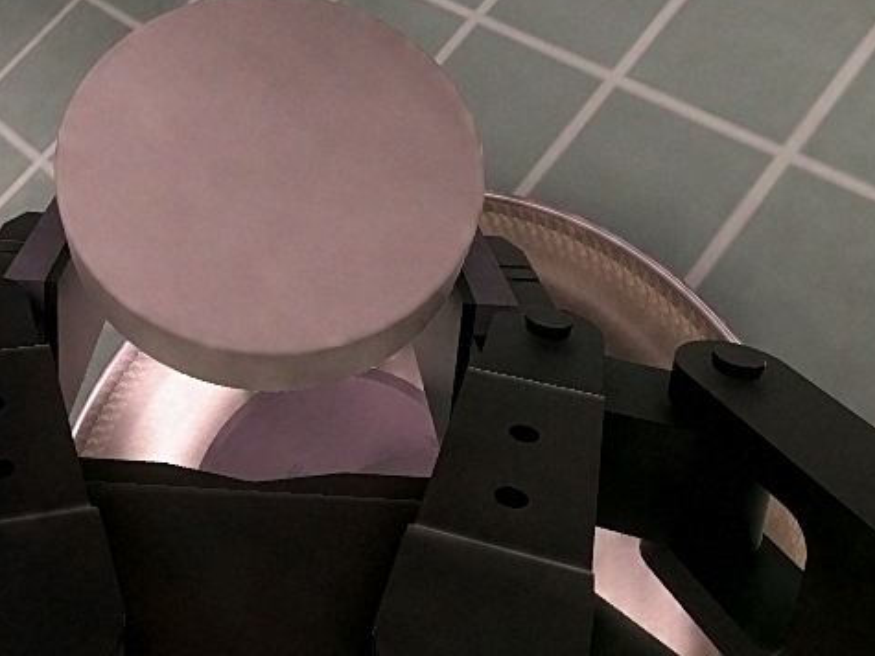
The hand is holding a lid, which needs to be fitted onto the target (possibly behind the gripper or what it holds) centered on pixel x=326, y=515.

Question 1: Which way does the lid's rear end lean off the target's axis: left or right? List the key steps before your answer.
Leading end at [267, 198]
10 mm back along its center line: [269, 156]
If it were straight, that would be at [238, 158]
The difference has a component of 29.7 px right
At about 7.68 px/mm, that's 29.7 / 7.68 = 3.9 mm
Its rear end leans asin(3.9 / 10) = 23° that way, so its leading end points left
Answer: Right
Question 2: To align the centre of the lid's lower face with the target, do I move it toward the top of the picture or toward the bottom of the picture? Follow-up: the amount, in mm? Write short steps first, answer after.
Leading end at [267, 198], target at [326, 515]
Gap along the axis ≈ 37.1 mm
Pushed straight on, it lands at [351, 314]
Its miss has a component of 195.9 px toward the top of the picture
Scale that way ≈ 6.44 px/mm
Offset = 195.9 / 6.44 = 30.4 mm
Answer: 30.4 mm down
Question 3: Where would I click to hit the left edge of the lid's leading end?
[66, 198]
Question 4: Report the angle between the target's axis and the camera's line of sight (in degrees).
23
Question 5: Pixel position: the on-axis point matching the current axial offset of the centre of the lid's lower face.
[225, 430]
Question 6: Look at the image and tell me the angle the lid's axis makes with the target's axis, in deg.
23
